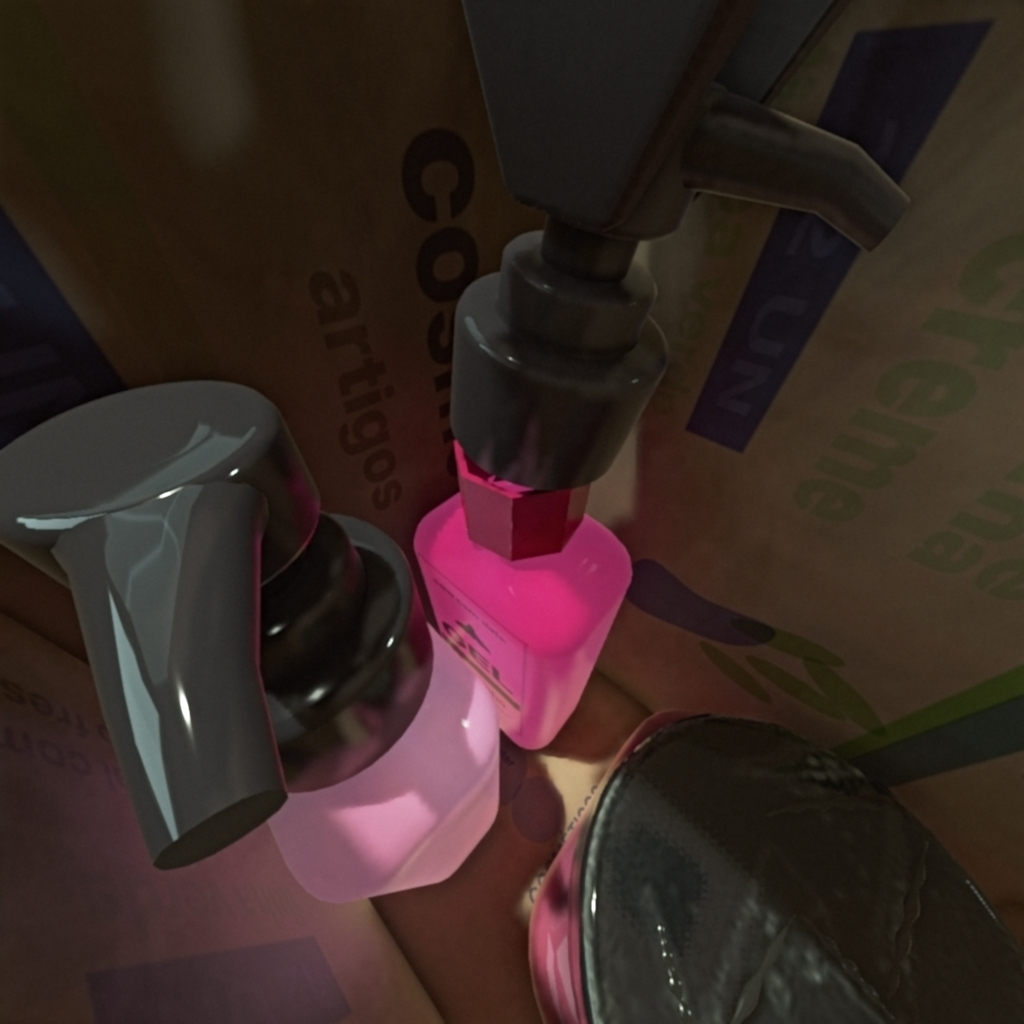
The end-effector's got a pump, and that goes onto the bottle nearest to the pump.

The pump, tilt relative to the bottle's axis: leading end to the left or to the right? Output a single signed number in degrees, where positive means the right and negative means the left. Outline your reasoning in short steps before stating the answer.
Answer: Leading end at (536, 423)
30 mm back along its center line: (582, 265)
If it were straight, that would be at (548, 252)
The difference has a component of 34.2 px to the right
At about 6.82 px/mm, that's 34.2 / 6.82 = 5.0 mm
Its tail end leans asin(5.0 / 30) = 10° that way, so its leading end points to the left
Answer: -10

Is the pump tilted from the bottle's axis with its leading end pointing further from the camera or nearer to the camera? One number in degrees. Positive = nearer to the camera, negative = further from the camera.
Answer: -7

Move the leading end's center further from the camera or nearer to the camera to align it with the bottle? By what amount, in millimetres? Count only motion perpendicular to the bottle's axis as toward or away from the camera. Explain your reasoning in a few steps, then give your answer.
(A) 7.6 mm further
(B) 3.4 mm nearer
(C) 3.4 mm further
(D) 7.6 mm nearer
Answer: Leading end at (536, 423), bottle at (523, 448)
Gap along the axis ≈ 3.9 mm
Pushed straight on, it lands at (535, 439)
Its miss has a component of 9.7 px further from the camera
Scale that way ≈ 2.82 px/mm
Offset = 9.7 / 2.82 = 3.4 mm
Answer: B
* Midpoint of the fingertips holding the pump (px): (606, 205)
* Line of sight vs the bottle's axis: 53°
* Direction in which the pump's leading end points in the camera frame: [-0.17, 0.58, 0.80]
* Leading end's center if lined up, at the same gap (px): (524, 432)
